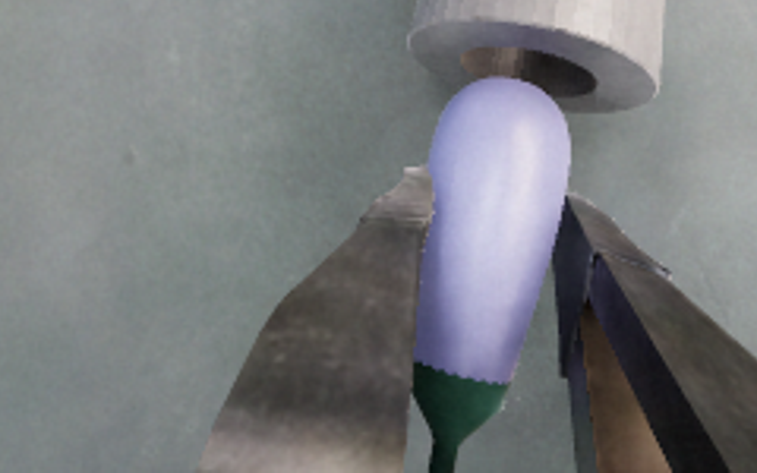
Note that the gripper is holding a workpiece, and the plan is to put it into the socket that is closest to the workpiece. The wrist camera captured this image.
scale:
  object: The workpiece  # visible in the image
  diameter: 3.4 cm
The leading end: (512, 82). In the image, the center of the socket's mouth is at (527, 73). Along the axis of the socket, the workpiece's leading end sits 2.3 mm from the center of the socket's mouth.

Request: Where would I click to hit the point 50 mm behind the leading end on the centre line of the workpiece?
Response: (473, 300)

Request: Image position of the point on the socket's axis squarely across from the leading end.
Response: (526, 82)

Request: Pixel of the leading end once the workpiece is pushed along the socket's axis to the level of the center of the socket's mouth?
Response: (514, 73)

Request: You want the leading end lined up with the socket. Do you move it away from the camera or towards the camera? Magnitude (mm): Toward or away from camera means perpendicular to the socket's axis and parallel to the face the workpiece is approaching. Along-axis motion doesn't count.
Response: Hard to tell from this view: somewhere between 12.0 mm towards and 0.0 mm. A closer look or another angle would help.

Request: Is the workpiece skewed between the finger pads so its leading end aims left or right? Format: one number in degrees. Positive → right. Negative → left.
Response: +3

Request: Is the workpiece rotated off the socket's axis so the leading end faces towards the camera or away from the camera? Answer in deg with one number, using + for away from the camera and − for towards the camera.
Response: +1

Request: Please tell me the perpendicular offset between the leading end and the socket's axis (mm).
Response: 4.0 mm
